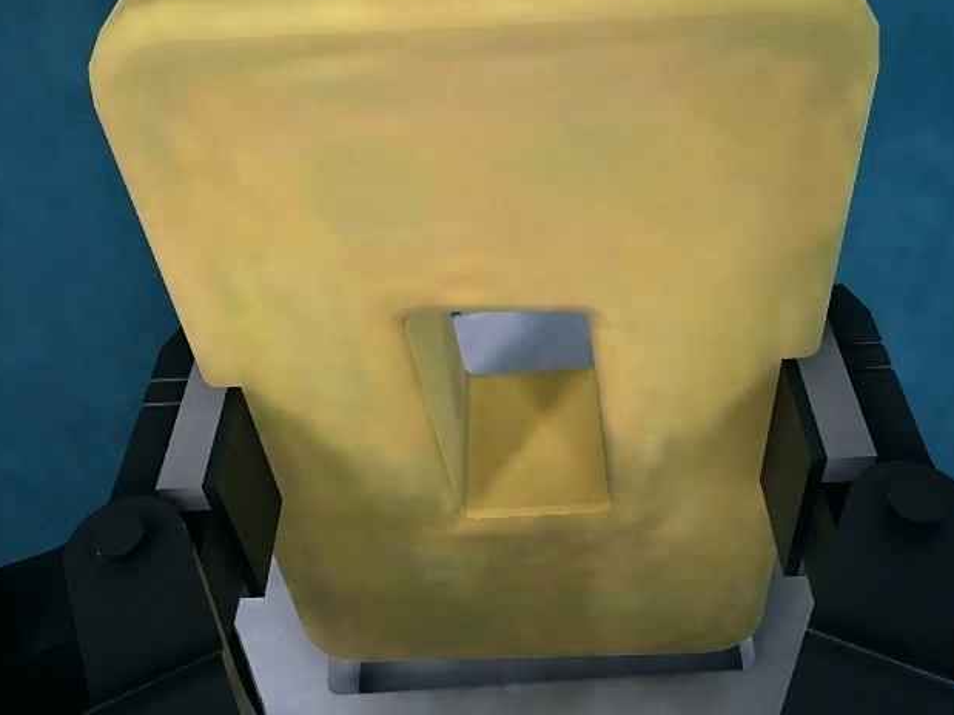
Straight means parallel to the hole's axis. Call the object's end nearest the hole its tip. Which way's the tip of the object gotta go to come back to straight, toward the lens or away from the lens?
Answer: Away

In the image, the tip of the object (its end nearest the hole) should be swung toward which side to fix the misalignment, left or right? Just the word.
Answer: right
